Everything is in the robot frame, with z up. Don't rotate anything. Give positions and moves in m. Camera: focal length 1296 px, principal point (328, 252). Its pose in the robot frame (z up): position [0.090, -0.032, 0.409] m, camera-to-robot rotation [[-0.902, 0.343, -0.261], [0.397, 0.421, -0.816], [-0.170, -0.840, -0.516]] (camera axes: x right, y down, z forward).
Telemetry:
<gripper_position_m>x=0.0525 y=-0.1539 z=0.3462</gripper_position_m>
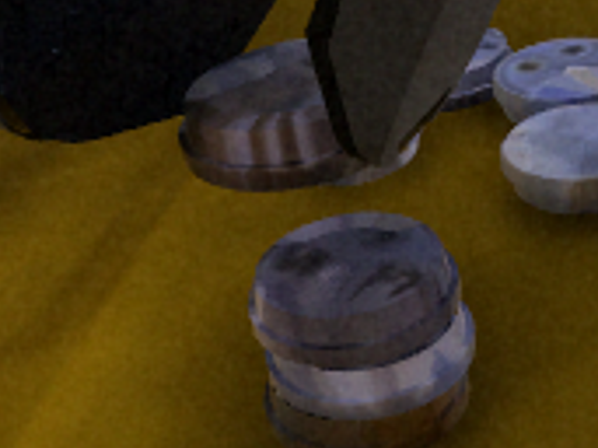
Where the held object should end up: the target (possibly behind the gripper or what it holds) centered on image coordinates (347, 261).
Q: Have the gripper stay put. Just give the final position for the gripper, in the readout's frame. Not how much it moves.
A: x=0.0525 y=-0.1539 z=0.3462
